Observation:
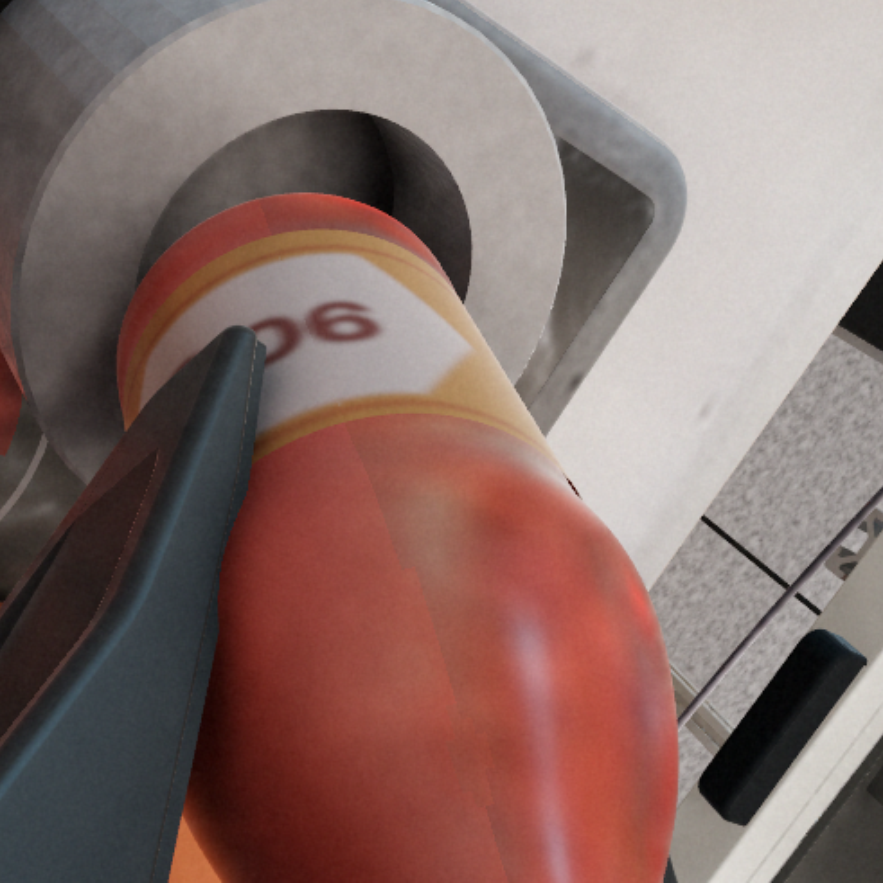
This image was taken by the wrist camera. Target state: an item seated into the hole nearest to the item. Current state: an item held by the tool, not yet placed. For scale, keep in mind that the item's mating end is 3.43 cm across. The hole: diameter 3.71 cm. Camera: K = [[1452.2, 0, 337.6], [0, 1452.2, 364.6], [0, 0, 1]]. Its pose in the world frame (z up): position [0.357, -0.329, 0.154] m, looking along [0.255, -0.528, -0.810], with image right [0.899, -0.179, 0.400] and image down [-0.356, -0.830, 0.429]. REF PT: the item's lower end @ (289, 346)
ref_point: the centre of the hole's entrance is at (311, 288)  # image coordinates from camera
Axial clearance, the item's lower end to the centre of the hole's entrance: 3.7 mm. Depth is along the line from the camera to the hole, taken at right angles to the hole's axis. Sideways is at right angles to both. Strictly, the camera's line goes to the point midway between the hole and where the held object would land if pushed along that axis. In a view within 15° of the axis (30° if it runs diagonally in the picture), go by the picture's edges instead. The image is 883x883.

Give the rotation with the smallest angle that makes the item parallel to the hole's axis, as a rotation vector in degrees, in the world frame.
[2, 12, 0]
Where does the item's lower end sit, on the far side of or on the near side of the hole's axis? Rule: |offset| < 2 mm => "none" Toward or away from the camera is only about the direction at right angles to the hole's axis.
none
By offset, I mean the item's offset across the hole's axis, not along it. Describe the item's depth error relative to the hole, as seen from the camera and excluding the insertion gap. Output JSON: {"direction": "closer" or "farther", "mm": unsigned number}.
{"direction": "farther", "mm": 0.8}
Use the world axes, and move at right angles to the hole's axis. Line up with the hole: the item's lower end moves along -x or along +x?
+x
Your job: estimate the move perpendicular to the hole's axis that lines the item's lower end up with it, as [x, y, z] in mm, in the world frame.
[4.7, 3.2, 0.0]
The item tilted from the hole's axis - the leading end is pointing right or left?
right
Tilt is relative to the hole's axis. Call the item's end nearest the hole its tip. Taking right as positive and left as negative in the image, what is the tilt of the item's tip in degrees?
10°
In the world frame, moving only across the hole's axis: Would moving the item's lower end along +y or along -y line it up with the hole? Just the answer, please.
+y
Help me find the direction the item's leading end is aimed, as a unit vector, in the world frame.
[0.21, -0.03, -0.98]
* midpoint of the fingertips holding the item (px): (392, 476)
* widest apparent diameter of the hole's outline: 366 px
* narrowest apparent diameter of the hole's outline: 307 px
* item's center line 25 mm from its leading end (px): (337, 482)
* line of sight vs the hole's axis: 33°
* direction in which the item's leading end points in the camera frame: [-0.19, -0.47, 0.86]
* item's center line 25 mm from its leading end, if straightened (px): (398, 468)
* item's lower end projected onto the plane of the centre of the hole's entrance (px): (275, 331)
